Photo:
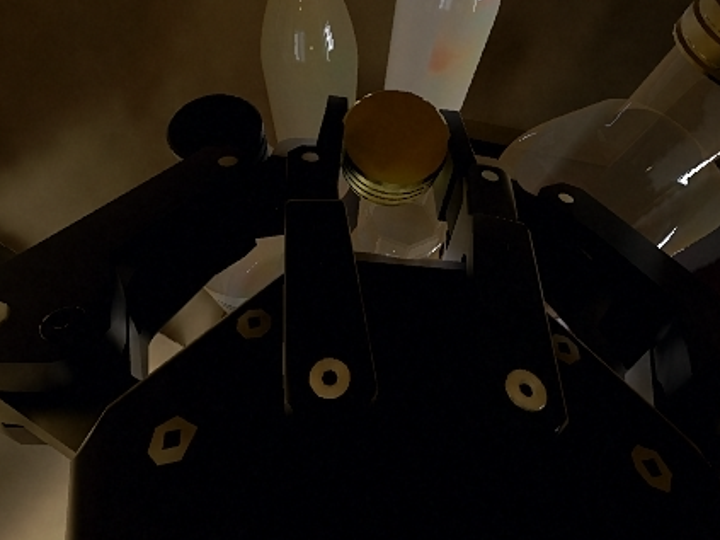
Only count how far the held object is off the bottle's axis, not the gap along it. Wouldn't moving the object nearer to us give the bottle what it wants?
Yes
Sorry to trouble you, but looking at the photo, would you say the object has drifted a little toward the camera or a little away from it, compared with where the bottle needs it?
away
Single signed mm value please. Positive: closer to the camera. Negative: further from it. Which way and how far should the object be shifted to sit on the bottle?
13.5
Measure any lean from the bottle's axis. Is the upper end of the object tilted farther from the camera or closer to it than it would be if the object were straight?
closer
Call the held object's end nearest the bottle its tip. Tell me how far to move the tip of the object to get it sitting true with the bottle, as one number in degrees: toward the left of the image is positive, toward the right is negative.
-3°
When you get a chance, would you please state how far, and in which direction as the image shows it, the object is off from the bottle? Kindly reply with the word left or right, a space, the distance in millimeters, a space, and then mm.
left 9.7 mm
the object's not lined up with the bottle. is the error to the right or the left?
to the left
